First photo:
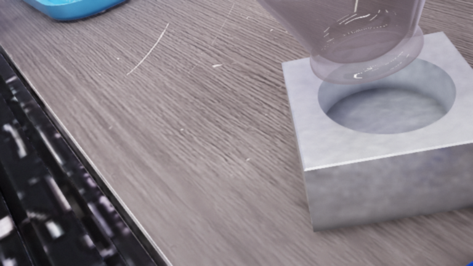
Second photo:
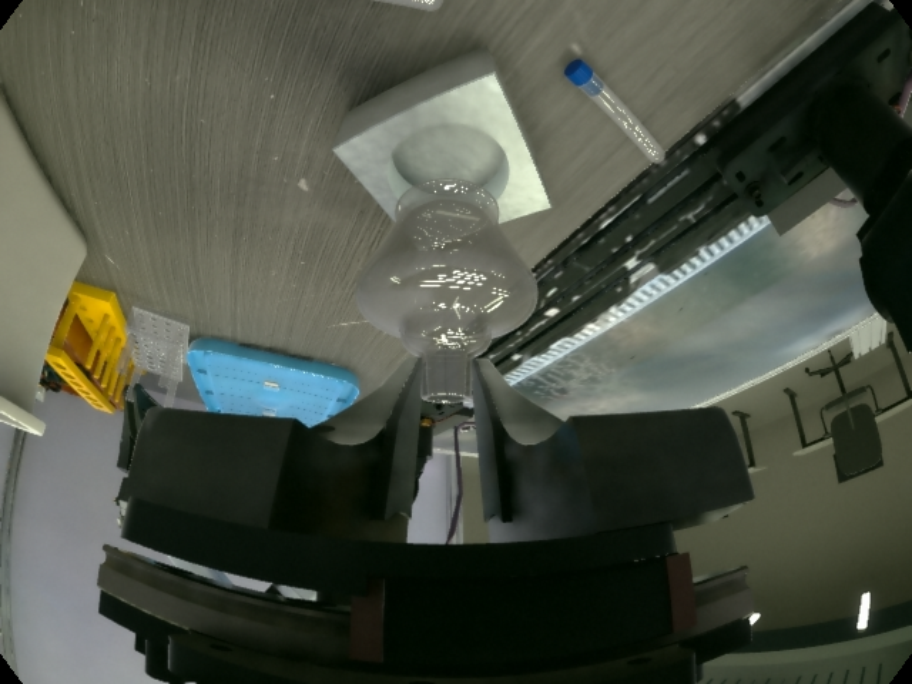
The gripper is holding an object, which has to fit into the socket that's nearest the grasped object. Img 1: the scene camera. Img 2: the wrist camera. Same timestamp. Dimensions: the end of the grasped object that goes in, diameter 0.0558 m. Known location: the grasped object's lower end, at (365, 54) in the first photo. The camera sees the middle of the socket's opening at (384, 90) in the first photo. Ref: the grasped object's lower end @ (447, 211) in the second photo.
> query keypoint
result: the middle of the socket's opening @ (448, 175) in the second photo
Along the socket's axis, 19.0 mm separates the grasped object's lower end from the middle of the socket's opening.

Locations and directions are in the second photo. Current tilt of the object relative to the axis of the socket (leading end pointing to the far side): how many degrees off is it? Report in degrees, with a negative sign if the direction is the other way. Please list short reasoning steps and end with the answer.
If it were straight, the object would be seen about 41° from end-on
It's seen about 51° from end-on
Its rear end leans 51 - 41 = 10° to the far side, so its leading end points to the near side
Answer: -10
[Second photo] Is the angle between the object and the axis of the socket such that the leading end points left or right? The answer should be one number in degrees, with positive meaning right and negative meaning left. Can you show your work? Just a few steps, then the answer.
Leading end at (447, 211)
50 mm back along its center line: (446, 304)
If it were straight, that would be at (447, 293)
The difference has a component of 1.7 px left
At about 2.43 px/mm, that's 1.7 / 2.43 = 0.7 mm
Its rear end leans asin(0.7 / 50) = 1° that way, so its leading end points right
Answer: 1
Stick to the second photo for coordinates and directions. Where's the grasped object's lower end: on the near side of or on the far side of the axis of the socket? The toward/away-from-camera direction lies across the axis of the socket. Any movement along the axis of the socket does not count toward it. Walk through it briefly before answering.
The second photo: leading end at (447, 211), socket at (448, 175)
The first photo: leading end at (365, 54), socket at (384, 90)
Let g be the gap along the axis, d the offset away from the second photo's camera, and s the offset to the right in the second photo
s ≈ -0.5 mm
In the second photo it looks 17.8 mm out along the axis: 0.59 g + 0.81 d = 17.8
In the first photo it looks 16.5 mm out along the axis: 0.8 g + 0.12 d - 0.59 s = 16.5
Solving: g = 19.0 mm, d = 8.1 mm
Answer: far side
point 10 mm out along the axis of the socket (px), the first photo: (384, 73)
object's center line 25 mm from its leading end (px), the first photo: (353, 3)
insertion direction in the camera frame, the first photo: [0.20, 0.75, 0.63]
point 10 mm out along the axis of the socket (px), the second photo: (448, 187)
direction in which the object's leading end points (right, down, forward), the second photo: [0.00, -0.95, 0.32]
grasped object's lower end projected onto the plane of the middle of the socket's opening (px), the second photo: (447, 187)
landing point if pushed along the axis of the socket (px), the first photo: (366, 88)
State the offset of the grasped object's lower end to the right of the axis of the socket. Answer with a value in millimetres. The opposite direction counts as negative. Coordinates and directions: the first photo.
-7.9
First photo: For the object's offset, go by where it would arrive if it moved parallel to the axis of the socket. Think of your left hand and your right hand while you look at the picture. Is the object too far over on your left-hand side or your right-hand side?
It's too far over on the left-hand side.
